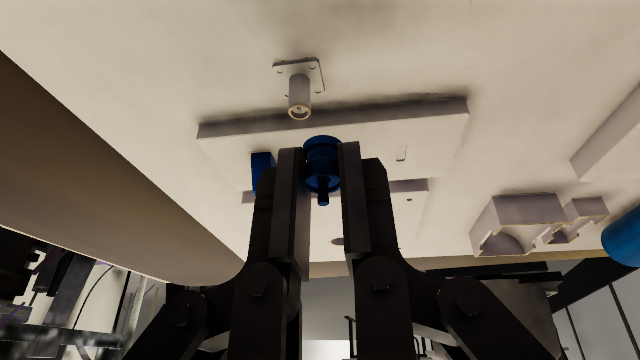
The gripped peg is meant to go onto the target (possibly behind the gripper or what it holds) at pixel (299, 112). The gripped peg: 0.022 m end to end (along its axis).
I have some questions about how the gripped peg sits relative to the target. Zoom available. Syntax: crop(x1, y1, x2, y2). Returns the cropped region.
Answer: crop(240, 90, 390, 240)
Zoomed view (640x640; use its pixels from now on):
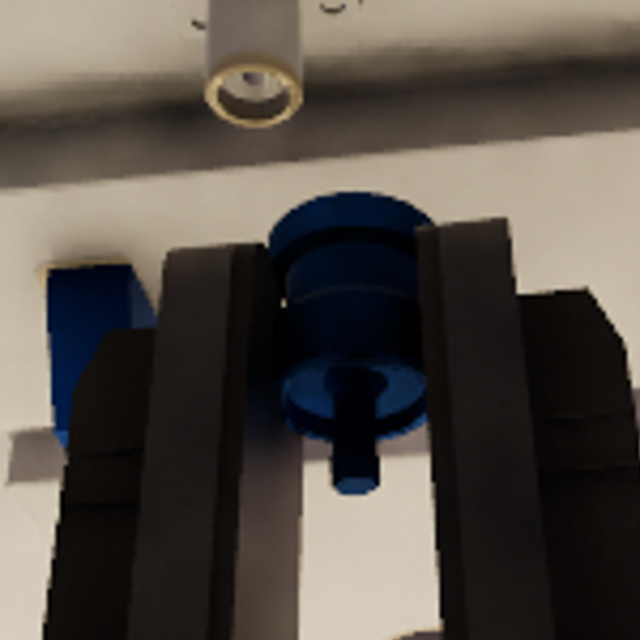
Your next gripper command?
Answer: Shift the gripped peg 8.5 mm left and 1.3 mm toward the camera. Then guide it straight on.
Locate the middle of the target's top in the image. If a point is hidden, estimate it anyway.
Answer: (252, 97)
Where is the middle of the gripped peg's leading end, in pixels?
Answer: (355, 240)
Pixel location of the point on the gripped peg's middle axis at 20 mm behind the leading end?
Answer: (357, 463)
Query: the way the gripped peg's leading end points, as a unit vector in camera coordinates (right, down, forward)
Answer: [0.00, -0.87, 0.50]
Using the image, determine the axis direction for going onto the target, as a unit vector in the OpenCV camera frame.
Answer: [0.00, -0.87, 0.49]
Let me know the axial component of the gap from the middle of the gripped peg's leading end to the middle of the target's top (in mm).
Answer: 13.5 mm
